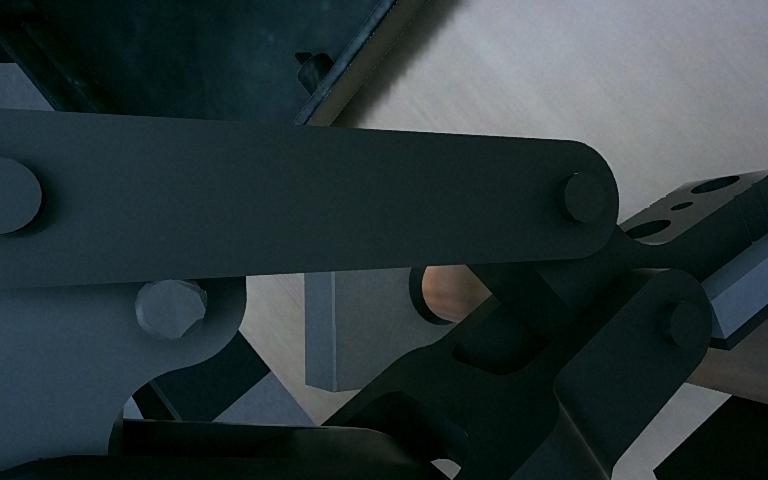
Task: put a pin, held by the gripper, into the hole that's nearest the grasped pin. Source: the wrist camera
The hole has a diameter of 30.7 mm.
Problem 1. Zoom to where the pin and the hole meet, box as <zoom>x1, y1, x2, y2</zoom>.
<zoom>350, 240, 500, 390</zoom>
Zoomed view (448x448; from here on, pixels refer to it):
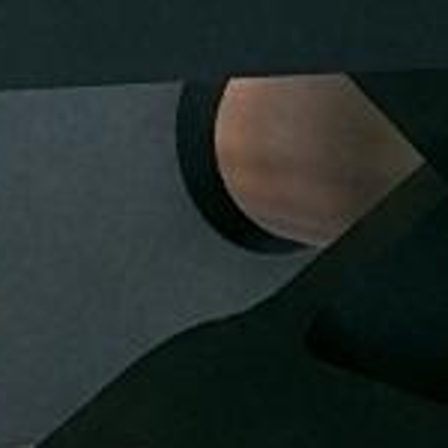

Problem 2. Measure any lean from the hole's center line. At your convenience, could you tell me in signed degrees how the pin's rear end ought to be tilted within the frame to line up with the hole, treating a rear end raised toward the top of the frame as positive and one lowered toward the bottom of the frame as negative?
+6°

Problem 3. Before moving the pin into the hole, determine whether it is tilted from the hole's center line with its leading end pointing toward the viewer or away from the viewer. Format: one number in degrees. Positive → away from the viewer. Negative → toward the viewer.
12

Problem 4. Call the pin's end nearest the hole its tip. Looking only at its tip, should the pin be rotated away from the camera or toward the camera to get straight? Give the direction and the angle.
Toward the camera, 12°

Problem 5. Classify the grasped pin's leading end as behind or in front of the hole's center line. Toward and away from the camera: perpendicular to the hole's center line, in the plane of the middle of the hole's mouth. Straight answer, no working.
Behind

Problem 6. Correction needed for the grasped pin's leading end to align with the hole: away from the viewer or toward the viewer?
Toward
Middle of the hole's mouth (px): [271, 137]
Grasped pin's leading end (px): [303, 135]
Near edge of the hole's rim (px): [175, 147]
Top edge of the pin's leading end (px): [296, 34]
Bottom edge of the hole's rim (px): [284, 254]
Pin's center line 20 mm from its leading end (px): [382, 144]
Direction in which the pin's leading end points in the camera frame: [-0.33, 0.03, 0.94]
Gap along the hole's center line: 4.7 mm
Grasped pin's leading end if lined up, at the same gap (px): [293, 135]
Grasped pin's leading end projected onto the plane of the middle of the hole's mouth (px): [281, 137]
